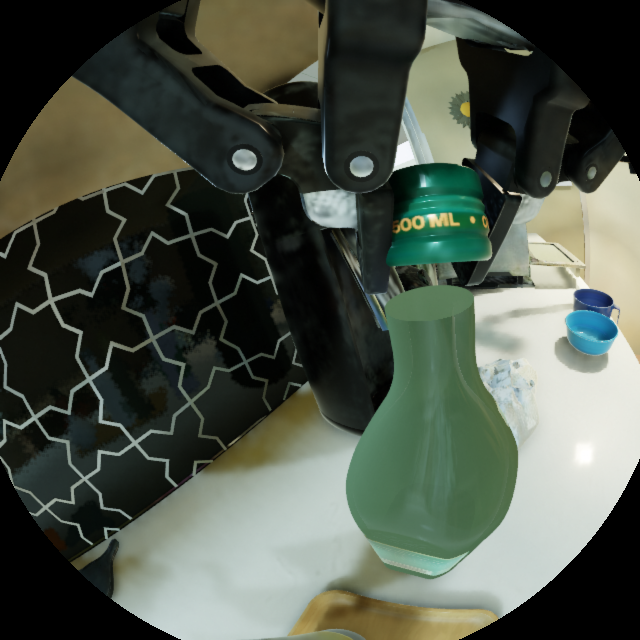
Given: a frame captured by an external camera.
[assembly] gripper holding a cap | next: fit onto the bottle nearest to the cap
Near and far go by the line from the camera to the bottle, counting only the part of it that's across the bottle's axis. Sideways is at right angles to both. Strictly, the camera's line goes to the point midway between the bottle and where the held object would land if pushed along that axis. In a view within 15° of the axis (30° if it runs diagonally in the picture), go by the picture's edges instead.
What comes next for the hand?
Swing the cap's top 4° left and 12° closer to the camera, pivoting on its lower end. Shift the cap 4.2 mm left and 4.9 mm closer to the camera. Then slide it straight on.
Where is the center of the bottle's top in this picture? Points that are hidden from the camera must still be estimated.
(428, 300)
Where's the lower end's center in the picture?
(438, 262)
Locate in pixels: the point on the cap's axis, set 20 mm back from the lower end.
(427, 192)
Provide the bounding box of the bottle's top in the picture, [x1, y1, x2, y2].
[384, 285, 474, 321]
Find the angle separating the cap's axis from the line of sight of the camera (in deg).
89°
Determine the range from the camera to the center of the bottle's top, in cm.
6.7 cm
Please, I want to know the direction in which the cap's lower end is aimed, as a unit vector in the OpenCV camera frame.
[0.14, 0.97, 0.19]
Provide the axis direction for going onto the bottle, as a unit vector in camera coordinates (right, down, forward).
[0.29, 0.90, 0.34]
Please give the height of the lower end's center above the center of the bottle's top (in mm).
8.9 mm
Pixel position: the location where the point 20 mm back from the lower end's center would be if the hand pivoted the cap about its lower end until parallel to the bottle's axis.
(422, 190)
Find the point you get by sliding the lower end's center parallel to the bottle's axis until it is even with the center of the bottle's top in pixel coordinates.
(442, 292)
